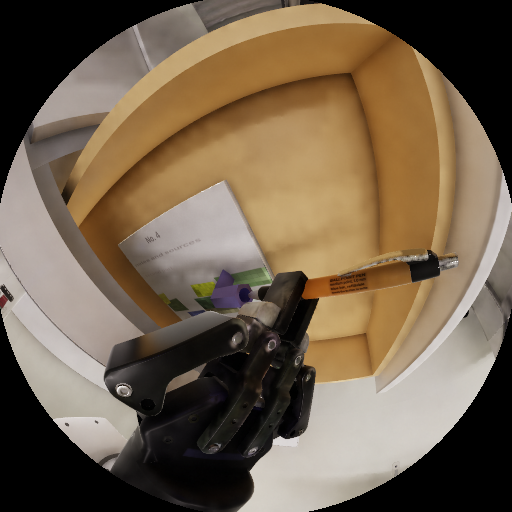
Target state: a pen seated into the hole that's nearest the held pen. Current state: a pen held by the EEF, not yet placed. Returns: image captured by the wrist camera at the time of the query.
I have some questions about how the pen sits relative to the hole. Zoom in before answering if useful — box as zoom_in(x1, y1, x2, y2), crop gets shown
zoom_in(210, 250, 310, 350)
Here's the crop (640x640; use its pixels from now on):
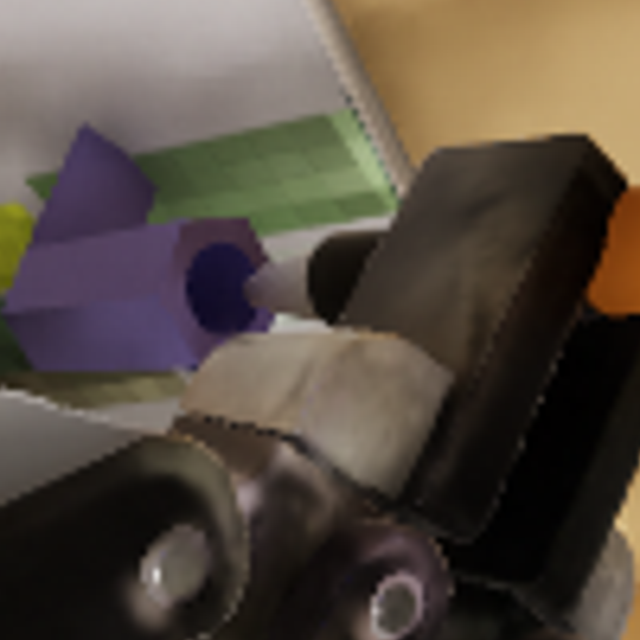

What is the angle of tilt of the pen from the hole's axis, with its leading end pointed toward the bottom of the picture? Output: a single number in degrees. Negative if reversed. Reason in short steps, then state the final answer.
Leading end at (254, 290)
10 mm back along its center line: (305, 285)
If it were straight, that would be at (309, 283)
The difference has a component of 2.0 px toward the bottom of the picture
At about 8.29 px/mm, that's 2.0 / 8.29 = 0.2 mm
Its back end leans asin(0.2 / 10) = 1° that way, so its leading end points toward the top of the picture
So: -1
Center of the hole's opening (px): (224, 290)
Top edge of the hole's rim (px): (218, 242)
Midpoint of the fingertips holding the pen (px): (575, 213)
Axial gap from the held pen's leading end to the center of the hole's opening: 9.1 mm
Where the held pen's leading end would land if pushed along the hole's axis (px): (208, 295)
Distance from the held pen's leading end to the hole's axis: 2.9 mm
